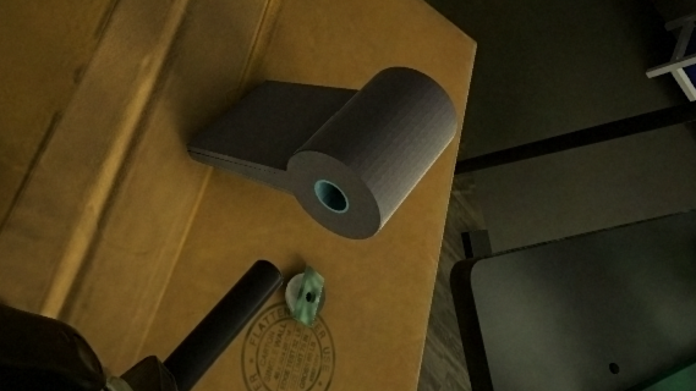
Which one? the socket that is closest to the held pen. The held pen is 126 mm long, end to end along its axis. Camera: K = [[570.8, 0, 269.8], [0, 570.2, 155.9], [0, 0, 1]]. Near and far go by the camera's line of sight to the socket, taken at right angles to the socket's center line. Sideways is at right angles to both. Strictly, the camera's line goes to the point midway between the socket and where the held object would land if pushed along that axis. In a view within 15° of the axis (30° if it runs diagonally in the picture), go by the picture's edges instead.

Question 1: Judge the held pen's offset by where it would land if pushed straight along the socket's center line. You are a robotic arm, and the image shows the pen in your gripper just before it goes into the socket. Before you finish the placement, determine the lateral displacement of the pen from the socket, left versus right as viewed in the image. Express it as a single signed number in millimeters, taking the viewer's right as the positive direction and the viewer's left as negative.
+1.6 mm

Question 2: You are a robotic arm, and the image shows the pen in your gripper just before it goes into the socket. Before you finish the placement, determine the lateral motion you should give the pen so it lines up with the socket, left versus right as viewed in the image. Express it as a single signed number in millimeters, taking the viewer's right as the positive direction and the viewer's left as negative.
-1.6 mm

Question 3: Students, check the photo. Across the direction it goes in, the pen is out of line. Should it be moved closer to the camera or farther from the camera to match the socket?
Farther

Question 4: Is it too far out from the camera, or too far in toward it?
Too far in toward the camera, 3.5 mm.

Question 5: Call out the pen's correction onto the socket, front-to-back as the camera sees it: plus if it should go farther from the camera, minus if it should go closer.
+3.5 mm
